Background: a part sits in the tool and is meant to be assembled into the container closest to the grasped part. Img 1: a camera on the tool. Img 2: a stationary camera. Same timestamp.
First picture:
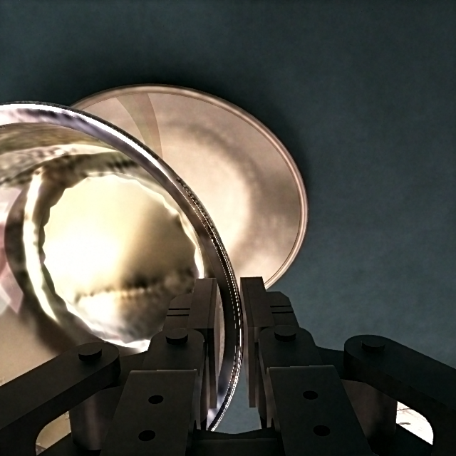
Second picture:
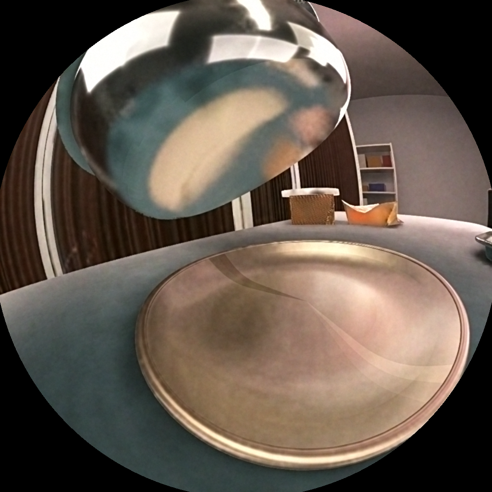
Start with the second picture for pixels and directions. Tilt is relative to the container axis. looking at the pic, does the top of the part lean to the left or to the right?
left
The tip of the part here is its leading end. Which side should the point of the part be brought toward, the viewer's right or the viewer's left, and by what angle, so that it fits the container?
The viewer's left, 26.5°
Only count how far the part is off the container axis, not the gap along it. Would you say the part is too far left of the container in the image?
Yes
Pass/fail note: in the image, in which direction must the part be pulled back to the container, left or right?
Right
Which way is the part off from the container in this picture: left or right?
left
